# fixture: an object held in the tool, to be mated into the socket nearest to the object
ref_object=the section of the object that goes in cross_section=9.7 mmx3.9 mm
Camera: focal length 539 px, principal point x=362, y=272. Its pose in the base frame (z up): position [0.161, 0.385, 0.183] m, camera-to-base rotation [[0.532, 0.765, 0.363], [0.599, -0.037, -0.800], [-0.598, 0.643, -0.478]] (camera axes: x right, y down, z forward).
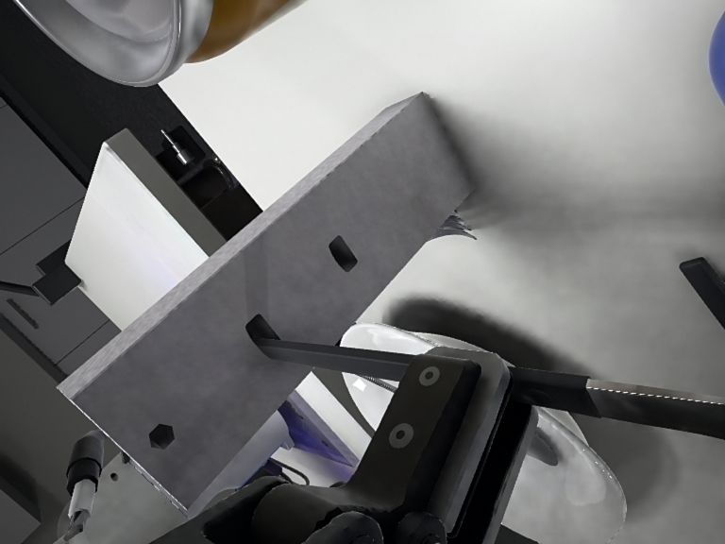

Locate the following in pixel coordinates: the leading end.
x=263, y=348
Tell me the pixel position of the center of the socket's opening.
x=262, y=335
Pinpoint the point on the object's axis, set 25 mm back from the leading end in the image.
x=312, y=356
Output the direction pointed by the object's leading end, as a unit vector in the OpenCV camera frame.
[-0.74, 0.00, 0.68]
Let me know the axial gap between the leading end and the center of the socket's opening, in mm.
2.3
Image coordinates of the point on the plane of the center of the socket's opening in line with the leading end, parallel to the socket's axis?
x=260, y=348
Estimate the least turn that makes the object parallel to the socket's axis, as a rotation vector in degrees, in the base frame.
[7, 0, 8]
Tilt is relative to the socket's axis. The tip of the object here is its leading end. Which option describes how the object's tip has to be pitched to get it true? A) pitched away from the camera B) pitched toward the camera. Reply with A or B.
A
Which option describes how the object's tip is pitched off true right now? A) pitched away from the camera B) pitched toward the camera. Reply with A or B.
B
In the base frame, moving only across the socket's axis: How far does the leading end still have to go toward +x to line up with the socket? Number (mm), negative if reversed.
-2.9
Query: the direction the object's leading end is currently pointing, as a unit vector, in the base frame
[-0.14, -0.98, 0.12]
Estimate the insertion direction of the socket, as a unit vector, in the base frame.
[0.00, -1.00, 0.00]
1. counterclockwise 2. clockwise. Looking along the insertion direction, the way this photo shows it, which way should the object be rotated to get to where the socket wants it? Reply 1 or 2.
2
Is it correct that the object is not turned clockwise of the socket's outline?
Yes
